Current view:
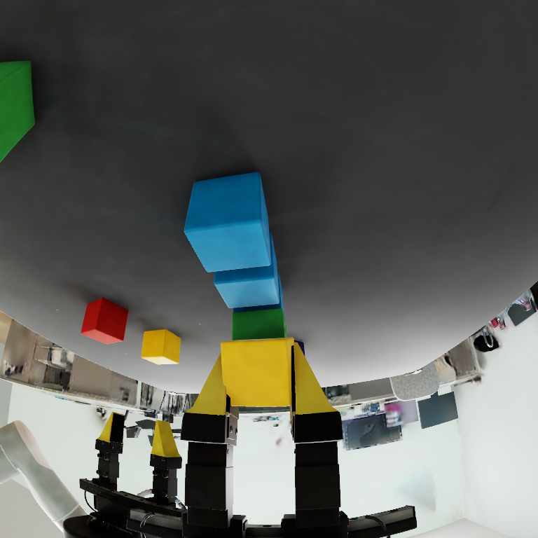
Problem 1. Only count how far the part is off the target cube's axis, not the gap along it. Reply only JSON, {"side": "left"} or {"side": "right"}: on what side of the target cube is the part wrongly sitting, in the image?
{"side": "right"}

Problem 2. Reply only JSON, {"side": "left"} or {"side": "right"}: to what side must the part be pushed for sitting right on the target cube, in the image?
{"side": "left"}

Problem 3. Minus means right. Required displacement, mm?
5.0 mm

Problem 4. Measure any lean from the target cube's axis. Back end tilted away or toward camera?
away
